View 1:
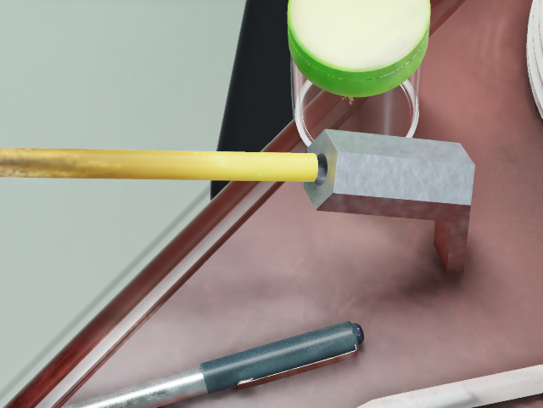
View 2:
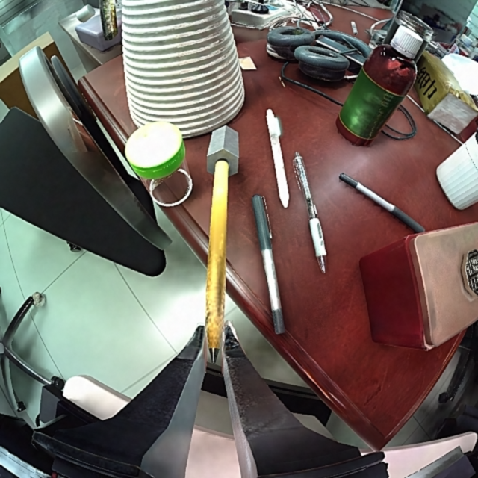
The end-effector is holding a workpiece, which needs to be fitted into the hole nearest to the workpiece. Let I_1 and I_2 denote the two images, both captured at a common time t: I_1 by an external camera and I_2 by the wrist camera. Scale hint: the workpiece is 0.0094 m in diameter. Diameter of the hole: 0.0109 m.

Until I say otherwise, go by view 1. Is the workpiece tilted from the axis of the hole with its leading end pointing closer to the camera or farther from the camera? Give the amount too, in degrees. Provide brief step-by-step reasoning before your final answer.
Leading end at (313, 167)
50 mm back along its center line: (167, 165)
If it were straight, that would be at (173, 154)
The difference has a component of 6.3 px farther from the camera
At about 1.13 px/mm, that's 6.3 / 1.13 = 5.6 mm
Its tail end leans asin(5.6 / 50) = 6° that way, so its leading end points closer to the camera
=> Closer, 6°

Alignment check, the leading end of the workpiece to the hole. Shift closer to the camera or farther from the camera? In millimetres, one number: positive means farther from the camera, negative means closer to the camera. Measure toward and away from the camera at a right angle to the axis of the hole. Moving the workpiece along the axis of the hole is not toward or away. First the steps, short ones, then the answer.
View 1: leading end at (313, 167), hole at (320, 169)
View 2: leading end at (221, 165), hole at (222, 164)
Let g be the gap along the axis, d the offset away from view 1's camera, and s the offset downward in view 1
s ≈ -0.5 mm
In view 1 it looks 2.3 mm out along the axis: 0.9 g + 0.44 d = 2.3
In view 2 it looks 0.9 mm out along the axis: 0.48 g + 0.79 d + 0.38 s = 0.9
Solving: g = 2.7 mm, d = -0.2 mm
=> 0.2

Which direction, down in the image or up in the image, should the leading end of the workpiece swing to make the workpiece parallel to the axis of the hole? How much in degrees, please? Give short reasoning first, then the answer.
Leading end at (313, 167)
50 mm back along its center line: (167, 165)
If it were straight, that would be at (173, 154)
The difference has a component of 11.5 px down in the image
At about 3.11 px/mm, that's 11.5 / 3.11 = 3.7 mm
Its tail end leans asin(3.7 / 50) = 4° that way, so its leading end points up in the image
=> Down, 4°
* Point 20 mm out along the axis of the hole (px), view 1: (265, 164)
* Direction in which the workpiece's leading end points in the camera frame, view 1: [0.95, 0.01, 0.31]
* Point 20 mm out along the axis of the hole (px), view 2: (221, 178)
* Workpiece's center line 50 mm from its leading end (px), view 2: (218, 215)
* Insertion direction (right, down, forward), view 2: [-0.01, -0.73, 0.69]
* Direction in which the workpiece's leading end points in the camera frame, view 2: [-0.01, -0.81, 0.58]
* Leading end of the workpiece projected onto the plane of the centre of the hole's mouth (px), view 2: (222, 164)
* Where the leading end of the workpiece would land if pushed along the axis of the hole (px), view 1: (320, 168)
